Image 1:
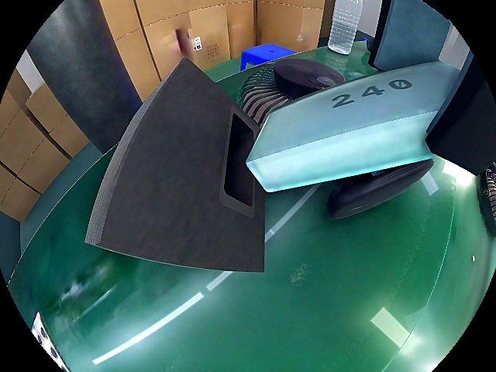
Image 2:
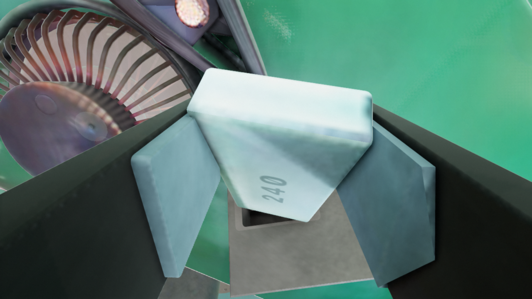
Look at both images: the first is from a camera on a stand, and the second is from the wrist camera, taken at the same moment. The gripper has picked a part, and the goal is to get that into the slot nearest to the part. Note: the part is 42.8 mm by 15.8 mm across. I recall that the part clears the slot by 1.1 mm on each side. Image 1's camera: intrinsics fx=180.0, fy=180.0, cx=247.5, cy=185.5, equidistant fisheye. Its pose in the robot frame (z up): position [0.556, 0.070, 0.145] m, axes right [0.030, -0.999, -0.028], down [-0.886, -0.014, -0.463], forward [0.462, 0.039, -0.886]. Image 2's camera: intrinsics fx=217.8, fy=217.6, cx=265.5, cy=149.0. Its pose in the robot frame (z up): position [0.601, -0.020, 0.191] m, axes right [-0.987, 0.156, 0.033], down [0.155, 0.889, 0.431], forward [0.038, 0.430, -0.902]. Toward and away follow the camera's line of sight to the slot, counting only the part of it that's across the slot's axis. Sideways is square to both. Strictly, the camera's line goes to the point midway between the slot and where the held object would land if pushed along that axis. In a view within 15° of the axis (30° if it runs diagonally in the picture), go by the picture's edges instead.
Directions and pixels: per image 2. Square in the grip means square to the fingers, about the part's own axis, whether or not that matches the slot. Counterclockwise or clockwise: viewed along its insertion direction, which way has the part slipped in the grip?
It has slipped clockwise in the grip.
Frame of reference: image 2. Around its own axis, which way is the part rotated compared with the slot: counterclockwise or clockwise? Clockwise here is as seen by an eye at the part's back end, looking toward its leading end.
clockwise
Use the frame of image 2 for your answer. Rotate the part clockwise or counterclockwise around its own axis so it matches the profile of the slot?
counterclockwise
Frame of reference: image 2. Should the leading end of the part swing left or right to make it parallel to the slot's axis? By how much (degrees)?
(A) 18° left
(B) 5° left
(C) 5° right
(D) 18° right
C
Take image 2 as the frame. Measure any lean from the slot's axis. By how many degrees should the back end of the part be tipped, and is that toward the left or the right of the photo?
5°, toward the left.
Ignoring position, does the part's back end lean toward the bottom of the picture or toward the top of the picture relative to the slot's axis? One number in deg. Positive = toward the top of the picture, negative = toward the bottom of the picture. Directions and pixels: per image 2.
0
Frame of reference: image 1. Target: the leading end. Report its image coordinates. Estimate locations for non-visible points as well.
(268, 144)
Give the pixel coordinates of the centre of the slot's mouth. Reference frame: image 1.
(241, 155)
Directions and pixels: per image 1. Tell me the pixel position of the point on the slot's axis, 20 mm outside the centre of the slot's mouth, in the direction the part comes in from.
(280, 138)
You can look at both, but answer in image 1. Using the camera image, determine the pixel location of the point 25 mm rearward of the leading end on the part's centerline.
(325, 125)
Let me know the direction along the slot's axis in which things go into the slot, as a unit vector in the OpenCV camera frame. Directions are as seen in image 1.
[-0.80, 0.25, 0.54]
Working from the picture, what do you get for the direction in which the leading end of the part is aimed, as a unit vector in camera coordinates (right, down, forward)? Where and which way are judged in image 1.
[-0.79, 0.18, 0.59]
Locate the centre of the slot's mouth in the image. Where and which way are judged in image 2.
(275, 208)
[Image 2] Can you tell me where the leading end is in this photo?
(274, 201)
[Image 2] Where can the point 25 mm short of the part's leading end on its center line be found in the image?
(275, 188)
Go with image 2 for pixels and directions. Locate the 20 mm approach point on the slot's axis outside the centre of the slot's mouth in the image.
(273, 199)
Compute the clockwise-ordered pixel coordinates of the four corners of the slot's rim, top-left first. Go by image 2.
(241, 199), (307, 190), (313, 217), (242, 227)
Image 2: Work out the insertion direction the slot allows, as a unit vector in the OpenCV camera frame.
[0.11, 0.48, 0.87]
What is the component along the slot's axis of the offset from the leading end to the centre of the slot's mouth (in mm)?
14
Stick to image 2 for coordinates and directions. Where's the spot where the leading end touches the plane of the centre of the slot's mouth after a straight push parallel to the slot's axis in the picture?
(276, 207)
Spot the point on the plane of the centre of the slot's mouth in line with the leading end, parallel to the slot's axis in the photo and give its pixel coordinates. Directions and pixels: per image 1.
(242, 155)
